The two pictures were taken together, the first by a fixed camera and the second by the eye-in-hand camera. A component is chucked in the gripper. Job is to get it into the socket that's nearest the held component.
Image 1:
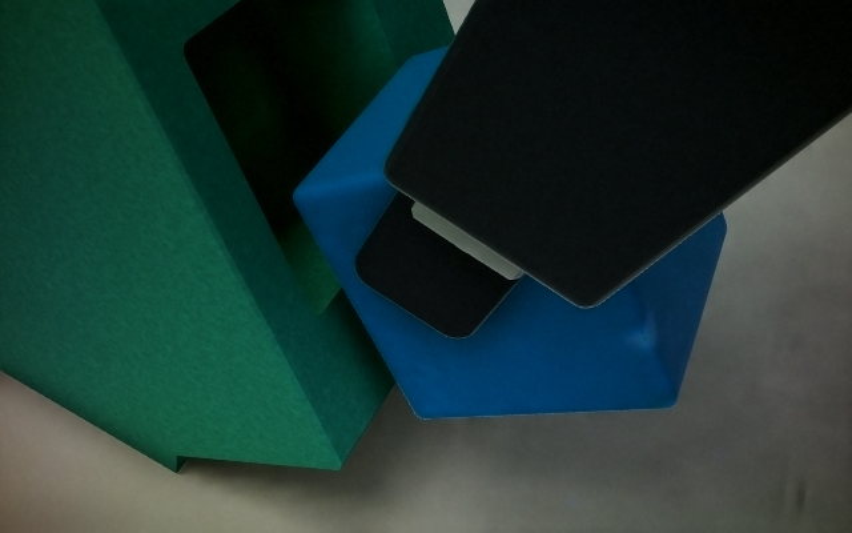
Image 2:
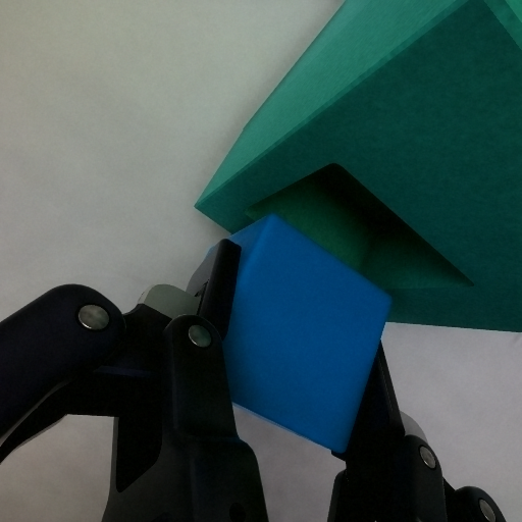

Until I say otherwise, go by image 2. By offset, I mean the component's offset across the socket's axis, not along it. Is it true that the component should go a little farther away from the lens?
No
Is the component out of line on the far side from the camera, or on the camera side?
On the far side from the camera, 25 mm.
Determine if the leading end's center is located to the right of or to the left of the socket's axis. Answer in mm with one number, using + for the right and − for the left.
-11
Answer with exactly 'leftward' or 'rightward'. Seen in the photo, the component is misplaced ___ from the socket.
leftward
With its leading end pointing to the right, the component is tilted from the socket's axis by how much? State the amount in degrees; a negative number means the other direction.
-4
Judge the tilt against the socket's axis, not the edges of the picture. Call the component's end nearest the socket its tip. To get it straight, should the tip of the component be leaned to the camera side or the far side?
Lean it 3° to the camera side.
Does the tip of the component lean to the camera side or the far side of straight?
It leans to the far side, by 3°.
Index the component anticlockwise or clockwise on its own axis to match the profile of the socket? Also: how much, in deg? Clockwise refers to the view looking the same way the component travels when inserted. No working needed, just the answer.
1 degree clockwise
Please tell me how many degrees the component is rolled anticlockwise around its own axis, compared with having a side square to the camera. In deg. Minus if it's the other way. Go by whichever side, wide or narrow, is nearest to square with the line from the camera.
-26
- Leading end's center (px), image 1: (411, 233)
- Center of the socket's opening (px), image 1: (329, 115)
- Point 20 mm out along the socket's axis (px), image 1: (425, 101)
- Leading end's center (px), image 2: (293, 268)
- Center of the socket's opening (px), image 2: (343, 243)
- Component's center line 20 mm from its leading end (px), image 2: (271, 319)
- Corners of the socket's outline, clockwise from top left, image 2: (241, 210), (335, 160), (477, 286), (348, 290)
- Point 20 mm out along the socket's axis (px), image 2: (315, 303)
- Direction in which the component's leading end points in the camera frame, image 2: [0.40, -0.84, 0.37]
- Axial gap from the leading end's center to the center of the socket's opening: 5 mm
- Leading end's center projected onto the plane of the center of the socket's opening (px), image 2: (300, 256)
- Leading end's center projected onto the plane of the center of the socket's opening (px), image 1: (388, 234)
